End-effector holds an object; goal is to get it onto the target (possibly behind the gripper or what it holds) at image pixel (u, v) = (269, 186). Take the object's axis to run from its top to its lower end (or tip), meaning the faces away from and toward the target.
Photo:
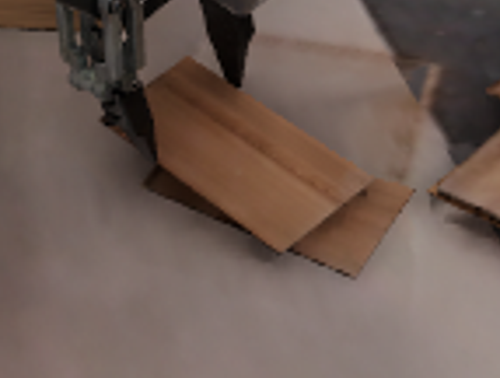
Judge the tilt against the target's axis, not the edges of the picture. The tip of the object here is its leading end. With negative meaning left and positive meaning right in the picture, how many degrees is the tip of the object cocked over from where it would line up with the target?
-9°

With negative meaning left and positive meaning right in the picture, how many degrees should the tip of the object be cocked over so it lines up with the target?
9°

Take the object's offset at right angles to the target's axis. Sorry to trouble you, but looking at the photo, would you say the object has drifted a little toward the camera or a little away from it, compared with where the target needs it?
away

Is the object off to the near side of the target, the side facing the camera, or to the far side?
far

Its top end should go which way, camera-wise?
Away from the camera.

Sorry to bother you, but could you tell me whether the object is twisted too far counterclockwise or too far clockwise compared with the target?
Clockwise

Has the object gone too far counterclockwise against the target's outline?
No

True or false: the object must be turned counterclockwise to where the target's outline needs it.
True

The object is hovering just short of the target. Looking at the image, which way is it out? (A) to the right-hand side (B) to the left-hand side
B
